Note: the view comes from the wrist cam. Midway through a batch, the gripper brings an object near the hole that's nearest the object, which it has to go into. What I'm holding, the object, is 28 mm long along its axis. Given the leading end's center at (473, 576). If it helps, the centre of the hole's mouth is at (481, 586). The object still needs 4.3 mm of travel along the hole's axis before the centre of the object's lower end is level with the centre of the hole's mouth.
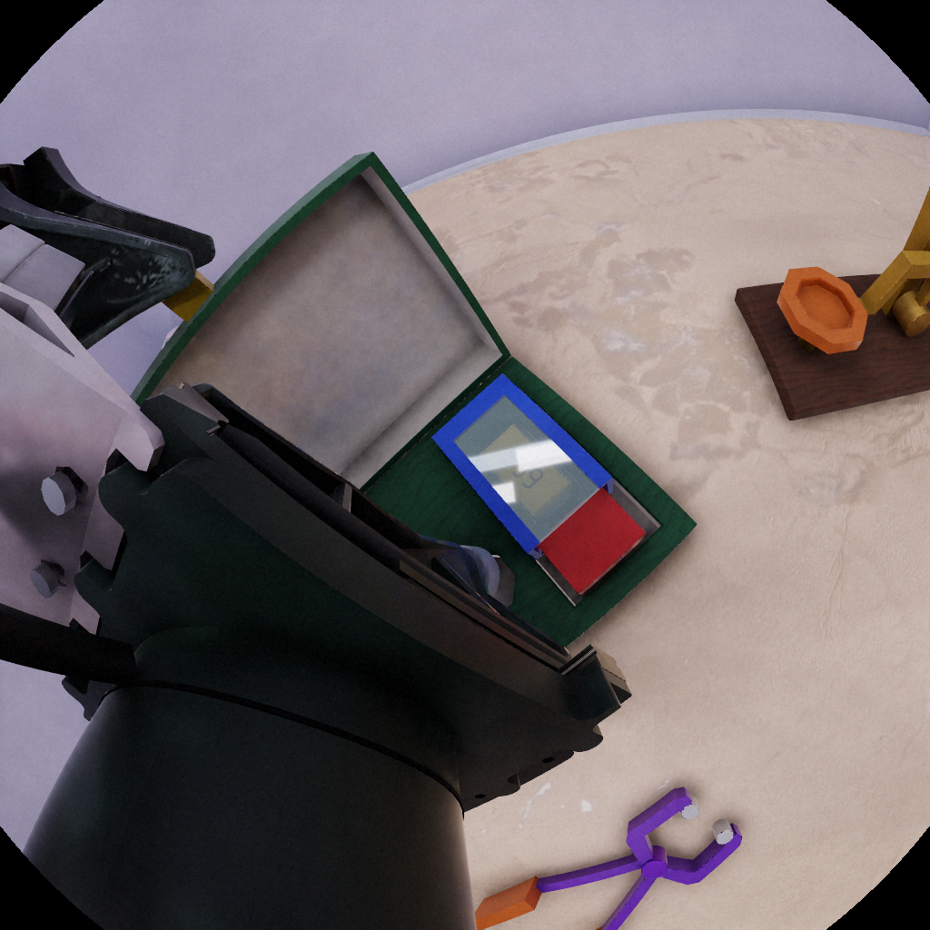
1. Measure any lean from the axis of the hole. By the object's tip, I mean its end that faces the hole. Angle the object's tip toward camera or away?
away
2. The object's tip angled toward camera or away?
toward
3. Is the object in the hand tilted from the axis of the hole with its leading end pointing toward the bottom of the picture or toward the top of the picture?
Up
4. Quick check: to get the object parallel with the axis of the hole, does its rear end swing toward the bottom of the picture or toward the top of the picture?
Up
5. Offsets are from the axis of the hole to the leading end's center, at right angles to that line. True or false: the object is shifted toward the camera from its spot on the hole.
False
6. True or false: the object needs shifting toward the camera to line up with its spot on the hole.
True
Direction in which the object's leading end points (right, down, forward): [0.47, 0.23, 0.85]
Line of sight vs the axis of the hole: 20 degrees
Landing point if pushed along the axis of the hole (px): (476, 576)
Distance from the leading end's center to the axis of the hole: 0.50 cm
